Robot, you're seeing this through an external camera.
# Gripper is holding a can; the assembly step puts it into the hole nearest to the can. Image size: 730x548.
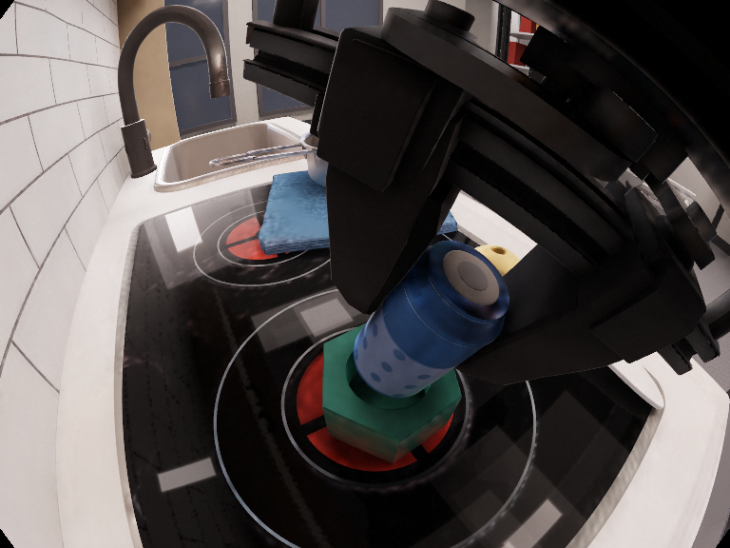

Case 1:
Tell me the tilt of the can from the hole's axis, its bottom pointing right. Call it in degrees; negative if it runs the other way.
-21

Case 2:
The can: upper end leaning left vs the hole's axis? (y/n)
No

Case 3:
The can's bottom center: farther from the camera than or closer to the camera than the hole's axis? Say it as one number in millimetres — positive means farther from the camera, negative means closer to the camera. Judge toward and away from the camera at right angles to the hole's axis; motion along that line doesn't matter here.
0

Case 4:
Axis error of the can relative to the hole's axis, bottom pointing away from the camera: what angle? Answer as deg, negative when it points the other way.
7

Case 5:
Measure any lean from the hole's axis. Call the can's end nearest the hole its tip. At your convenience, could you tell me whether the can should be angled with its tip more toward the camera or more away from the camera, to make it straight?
Toward

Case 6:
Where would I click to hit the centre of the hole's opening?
(389, 369)

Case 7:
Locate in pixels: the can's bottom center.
(392, 359)

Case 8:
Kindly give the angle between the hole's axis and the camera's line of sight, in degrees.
33 degrees

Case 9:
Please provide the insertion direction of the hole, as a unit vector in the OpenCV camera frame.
[-0.01, 0.78, 0.63]

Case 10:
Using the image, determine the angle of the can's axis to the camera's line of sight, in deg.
35 degrees

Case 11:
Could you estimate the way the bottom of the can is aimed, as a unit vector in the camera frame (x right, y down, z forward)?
[-0.34, 0.62, 0.71]

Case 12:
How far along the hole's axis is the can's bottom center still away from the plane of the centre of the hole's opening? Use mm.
5 mm

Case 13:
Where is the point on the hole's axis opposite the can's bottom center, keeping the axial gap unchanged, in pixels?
(391, 359)

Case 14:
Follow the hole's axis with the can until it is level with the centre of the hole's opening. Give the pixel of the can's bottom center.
(390, 369)
